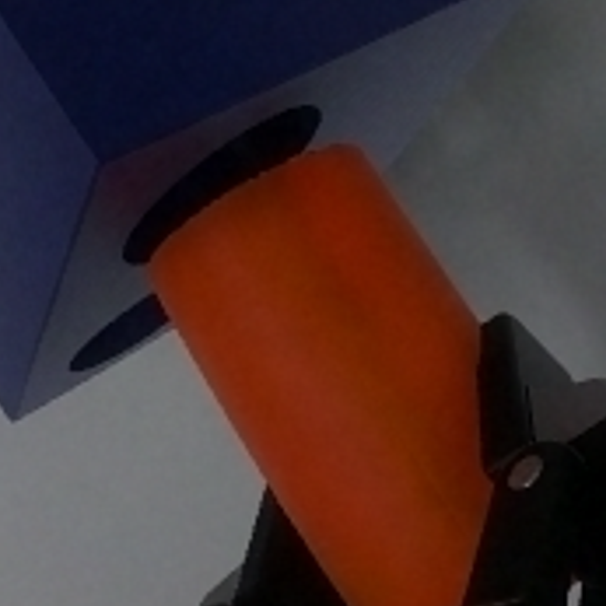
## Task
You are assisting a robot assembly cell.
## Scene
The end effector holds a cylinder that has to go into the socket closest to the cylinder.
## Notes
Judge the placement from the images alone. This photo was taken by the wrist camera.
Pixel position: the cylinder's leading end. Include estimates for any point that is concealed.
[256, 216]
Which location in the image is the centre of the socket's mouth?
[225, 188]
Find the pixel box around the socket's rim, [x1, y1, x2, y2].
[122, 105, 321, 264]
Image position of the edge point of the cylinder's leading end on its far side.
[273, 238]
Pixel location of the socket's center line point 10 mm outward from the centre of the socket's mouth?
[258, 230]
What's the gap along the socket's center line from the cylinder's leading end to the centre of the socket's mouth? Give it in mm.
8.5 mm
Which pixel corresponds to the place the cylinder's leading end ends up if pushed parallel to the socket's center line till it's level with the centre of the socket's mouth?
[228, 180]
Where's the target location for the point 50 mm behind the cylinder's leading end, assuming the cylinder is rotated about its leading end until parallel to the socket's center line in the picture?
[436, 429]
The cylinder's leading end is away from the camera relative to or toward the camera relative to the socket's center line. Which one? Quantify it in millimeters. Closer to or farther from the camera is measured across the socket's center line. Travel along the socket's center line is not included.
Can't tell exactly from this view: probably between 12.0 mm toward and 1.0 mm toward. I'd look again from closer, or from another side.
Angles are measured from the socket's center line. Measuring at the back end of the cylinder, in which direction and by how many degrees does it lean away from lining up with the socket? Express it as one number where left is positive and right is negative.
+8°
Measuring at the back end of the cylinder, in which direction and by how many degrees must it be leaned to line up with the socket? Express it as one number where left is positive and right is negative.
-8°
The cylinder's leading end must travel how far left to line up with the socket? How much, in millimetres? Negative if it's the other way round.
+1.4
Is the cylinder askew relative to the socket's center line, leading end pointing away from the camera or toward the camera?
away
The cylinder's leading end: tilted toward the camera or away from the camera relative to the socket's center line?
away
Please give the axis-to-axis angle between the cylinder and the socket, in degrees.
8 deg
